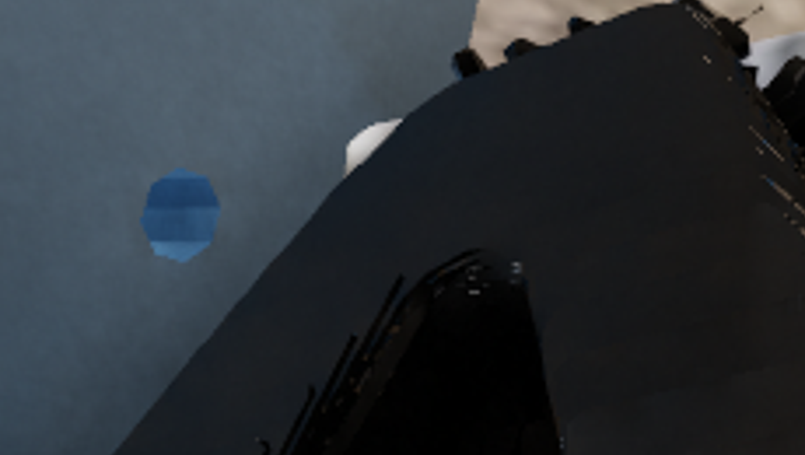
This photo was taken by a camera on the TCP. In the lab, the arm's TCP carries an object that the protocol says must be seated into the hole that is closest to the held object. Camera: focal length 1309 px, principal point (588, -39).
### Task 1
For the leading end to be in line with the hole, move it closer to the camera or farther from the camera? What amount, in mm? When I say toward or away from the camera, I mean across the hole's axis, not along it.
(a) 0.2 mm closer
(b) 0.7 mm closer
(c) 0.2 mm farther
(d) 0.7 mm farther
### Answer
d
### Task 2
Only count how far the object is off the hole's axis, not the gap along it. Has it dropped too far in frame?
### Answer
No
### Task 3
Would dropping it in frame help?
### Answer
Yes
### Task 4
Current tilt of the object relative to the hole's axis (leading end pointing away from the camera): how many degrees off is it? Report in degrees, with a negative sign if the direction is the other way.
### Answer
-5.6
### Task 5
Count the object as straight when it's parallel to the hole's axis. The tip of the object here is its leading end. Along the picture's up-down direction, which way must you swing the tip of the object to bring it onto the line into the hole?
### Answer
Upward
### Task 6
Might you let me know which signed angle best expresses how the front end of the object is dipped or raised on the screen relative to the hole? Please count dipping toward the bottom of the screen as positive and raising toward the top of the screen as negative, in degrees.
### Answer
+7.4°
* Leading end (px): (371, 172)
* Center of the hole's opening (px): (181, 214)
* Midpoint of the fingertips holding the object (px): (603, 90)
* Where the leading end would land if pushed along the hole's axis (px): (172, 178)
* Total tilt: 9.2°
